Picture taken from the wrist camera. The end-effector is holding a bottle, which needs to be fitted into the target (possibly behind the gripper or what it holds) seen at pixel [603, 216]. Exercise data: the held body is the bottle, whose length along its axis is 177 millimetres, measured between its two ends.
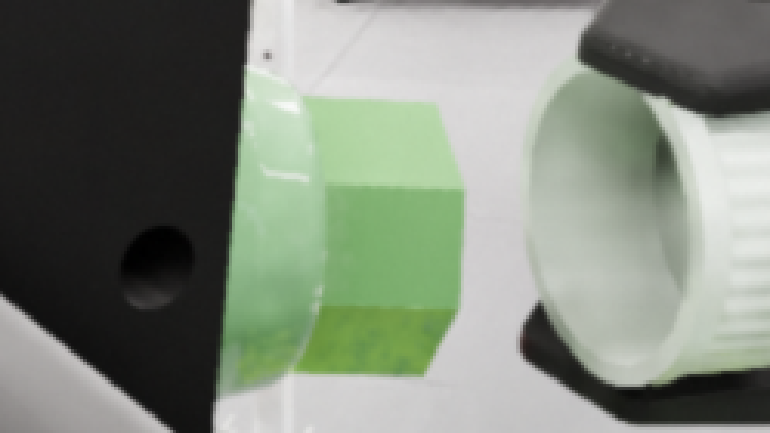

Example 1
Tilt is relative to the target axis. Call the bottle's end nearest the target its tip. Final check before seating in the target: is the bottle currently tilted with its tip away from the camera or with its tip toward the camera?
It is tilted with its tip 2° toward the camera.
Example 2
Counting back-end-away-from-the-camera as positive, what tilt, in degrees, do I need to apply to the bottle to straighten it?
-2 degrees
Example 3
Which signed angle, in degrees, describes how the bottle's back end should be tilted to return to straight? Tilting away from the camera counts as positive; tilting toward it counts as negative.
-2°
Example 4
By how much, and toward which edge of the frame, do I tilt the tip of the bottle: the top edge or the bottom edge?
7° toward the top edge
